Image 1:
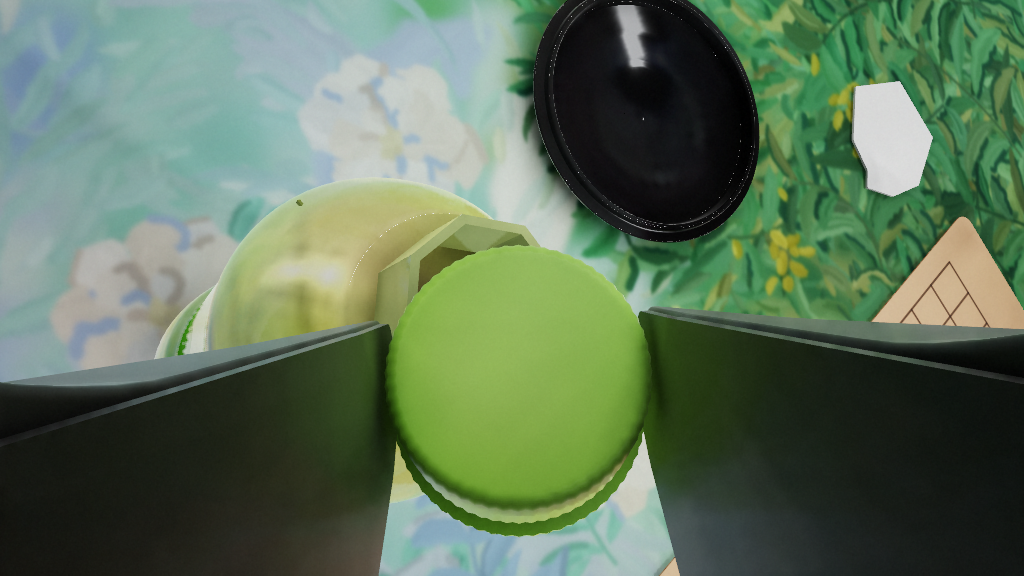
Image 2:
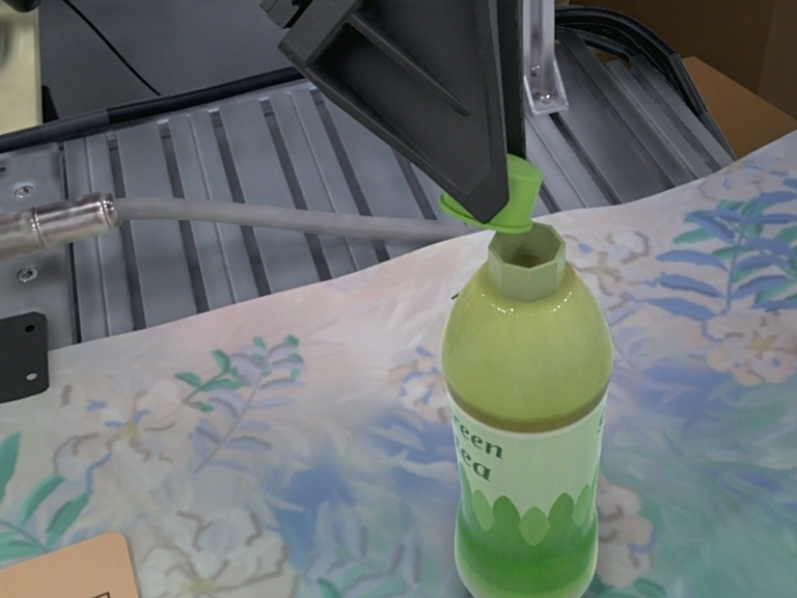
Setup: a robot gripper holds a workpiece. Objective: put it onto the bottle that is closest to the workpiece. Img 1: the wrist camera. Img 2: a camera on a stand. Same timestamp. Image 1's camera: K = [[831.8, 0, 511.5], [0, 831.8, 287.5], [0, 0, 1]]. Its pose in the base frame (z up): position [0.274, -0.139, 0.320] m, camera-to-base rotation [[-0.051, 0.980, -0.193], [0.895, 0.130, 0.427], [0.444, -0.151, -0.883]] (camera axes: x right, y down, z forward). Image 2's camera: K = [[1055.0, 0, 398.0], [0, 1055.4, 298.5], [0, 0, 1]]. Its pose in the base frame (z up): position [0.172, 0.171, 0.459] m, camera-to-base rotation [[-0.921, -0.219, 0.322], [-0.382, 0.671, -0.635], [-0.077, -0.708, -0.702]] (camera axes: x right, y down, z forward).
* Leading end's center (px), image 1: (519, 405)
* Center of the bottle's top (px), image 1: (489, 302)
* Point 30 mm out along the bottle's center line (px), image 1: (601, 266)
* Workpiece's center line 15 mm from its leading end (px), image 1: (519, 378)
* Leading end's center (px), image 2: (484, 214)
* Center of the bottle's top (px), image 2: (526, 245)
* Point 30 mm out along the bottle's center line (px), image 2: (527, 176)
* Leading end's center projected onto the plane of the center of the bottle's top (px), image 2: (485, 236)
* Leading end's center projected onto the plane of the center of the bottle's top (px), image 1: (486, 407)

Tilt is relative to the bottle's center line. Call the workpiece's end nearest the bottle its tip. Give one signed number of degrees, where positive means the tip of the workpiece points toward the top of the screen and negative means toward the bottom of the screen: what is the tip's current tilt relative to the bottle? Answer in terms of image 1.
-15

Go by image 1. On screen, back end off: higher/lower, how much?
Higher, 15°

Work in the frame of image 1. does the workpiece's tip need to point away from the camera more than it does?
no

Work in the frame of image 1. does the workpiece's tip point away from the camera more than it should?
yes

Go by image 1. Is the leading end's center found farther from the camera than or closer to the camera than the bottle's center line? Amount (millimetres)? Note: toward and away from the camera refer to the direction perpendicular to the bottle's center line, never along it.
Closer, 3.7 mm

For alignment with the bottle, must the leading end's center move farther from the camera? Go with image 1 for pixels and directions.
Yes

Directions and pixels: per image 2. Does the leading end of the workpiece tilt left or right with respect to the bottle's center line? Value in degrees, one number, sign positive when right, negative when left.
-16

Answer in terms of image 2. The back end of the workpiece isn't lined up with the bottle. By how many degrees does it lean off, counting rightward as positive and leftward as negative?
+16°
